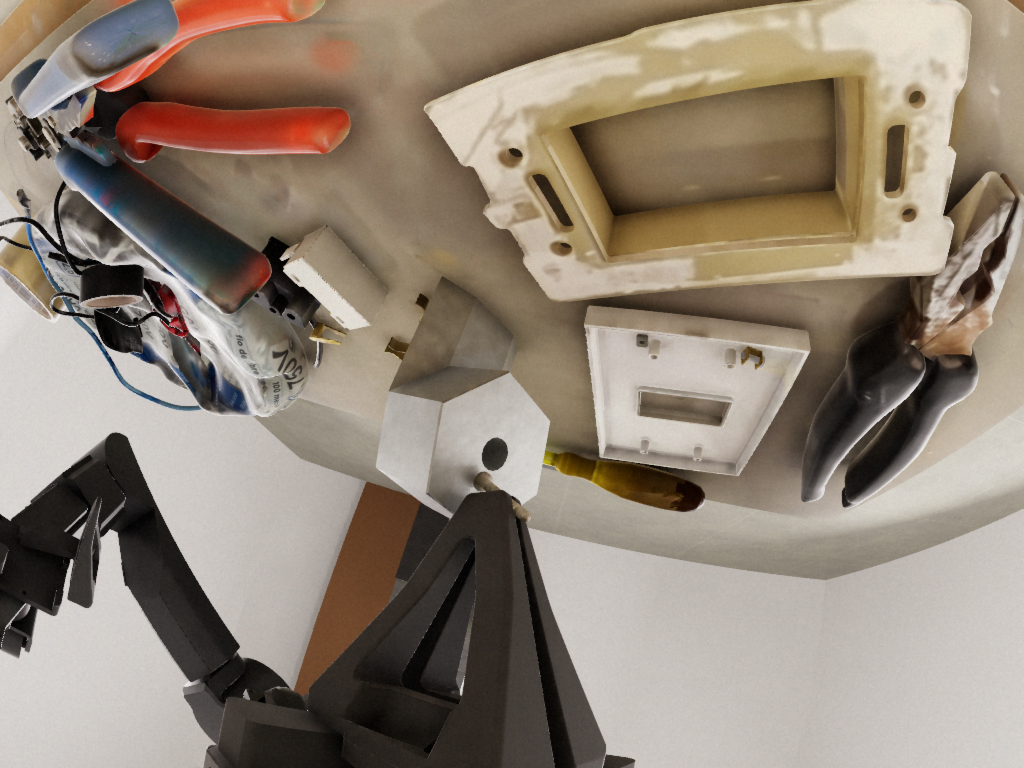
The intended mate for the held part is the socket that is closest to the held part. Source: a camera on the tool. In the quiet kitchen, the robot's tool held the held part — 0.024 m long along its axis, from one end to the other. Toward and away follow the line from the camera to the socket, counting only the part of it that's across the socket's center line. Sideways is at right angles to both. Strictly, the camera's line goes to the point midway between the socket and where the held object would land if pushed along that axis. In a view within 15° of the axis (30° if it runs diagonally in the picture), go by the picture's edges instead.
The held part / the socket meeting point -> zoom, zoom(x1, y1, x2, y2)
zoom(420, 430, 570, 580)
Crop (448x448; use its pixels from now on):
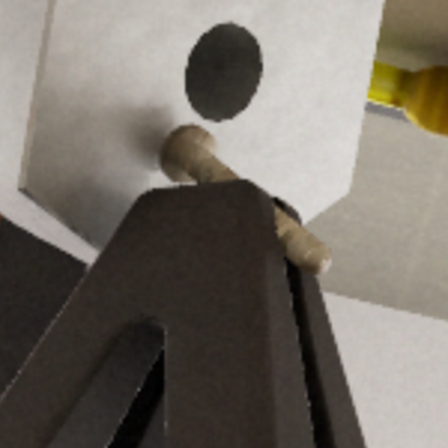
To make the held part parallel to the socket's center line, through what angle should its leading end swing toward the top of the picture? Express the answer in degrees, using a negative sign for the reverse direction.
-13
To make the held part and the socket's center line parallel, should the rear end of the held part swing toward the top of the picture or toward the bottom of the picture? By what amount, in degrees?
13° up
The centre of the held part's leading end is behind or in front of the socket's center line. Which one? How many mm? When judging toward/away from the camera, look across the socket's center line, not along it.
3.3 mm in front
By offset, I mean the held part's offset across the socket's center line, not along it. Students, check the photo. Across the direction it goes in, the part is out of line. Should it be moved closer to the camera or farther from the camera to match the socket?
Farther
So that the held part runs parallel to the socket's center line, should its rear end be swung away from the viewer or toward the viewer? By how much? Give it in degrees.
1° away
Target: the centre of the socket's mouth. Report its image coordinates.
[224, 72]
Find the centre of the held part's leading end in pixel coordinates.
[180, 147]
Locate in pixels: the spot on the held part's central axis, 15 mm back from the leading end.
[263, 217]
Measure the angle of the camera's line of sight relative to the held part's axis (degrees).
43
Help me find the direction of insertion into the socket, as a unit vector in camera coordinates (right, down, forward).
[-0.67, -0.08, 0.74]
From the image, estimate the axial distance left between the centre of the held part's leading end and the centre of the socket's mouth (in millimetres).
1.0
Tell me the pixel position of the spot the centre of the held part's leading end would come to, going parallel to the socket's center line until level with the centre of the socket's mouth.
[174, 145]
